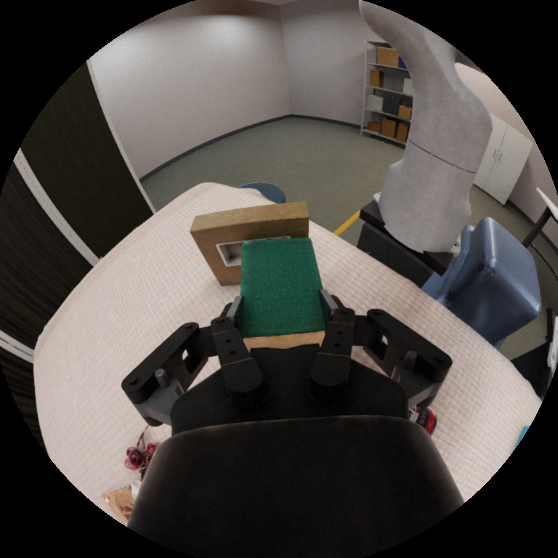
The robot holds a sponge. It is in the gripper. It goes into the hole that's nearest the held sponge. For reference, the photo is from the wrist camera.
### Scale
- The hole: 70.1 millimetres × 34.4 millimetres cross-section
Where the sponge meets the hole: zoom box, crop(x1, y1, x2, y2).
crop(210, 200, 400, 390)
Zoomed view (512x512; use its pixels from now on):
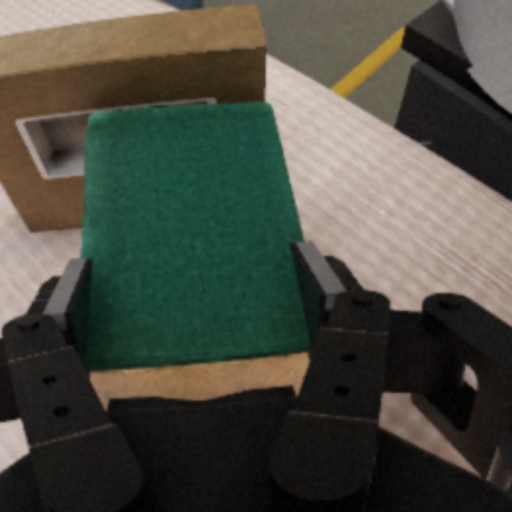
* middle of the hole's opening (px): (121, 141)
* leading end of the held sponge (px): (181, 135)
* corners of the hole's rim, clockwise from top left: (22, 121), (208, 100), (213, 160), (48, 176)
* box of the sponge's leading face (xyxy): [89, 98, 269, 170]
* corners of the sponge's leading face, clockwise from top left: (89, 111), (269, 98), (264, 158), (102, 170)
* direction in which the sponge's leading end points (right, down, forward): [-0.05, -0.76, 0.65]
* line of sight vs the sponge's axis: 41.0°
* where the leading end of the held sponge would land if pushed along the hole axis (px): (181, 128)
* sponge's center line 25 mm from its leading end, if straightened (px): (184, 188)
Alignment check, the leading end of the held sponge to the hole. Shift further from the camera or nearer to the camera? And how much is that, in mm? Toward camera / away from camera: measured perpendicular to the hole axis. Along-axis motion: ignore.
further, 7 mm
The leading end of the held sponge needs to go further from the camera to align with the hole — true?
yes
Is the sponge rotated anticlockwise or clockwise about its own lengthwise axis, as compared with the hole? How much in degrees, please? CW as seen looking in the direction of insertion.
clockwise, 2.9°
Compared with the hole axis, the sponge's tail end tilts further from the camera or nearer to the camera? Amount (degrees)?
nearer, 6.9°
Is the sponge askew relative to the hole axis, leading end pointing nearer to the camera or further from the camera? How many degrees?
further, 6.9°
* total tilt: 6.9°
